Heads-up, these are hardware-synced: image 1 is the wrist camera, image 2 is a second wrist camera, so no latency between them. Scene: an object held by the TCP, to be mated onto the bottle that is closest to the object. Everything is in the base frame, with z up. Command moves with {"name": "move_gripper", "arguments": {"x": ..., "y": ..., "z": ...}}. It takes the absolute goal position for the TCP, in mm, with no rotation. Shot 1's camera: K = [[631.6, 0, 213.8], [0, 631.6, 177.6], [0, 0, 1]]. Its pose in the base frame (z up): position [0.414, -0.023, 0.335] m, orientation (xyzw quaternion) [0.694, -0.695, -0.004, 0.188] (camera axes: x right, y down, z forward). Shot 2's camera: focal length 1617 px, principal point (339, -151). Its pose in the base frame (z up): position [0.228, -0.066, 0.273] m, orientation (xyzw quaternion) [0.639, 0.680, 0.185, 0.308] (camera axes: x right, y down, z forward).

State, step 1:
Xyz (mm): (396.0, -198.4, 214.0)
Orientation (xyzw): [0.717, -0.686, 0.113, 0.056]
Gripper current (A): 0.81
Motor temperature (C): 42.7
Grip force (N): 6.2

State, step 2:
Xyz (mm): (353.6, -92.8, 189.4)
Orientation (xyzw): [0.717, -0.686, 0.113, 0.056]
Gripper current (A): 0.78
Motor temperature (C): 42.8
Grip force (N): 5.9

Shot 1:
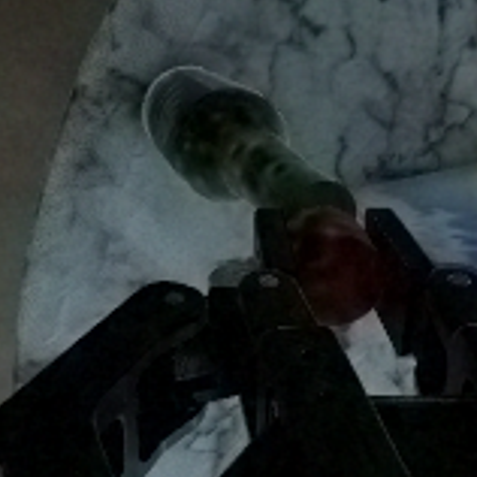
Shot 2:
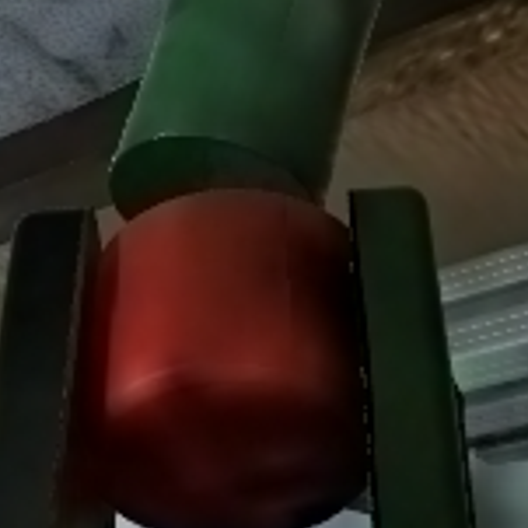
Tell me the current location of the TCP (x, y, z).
(353.6, -92.8, 189.4)

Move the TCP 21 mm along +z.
{"name": "move_gripper", "arguments": {"x": 353.6, "y": -92.8, "z": 210.4}}

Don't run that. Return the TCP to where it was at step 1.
{"name": "move_gripper", "arguments": {"x": 396.0, "y": -198.4, "z": 214.0}}
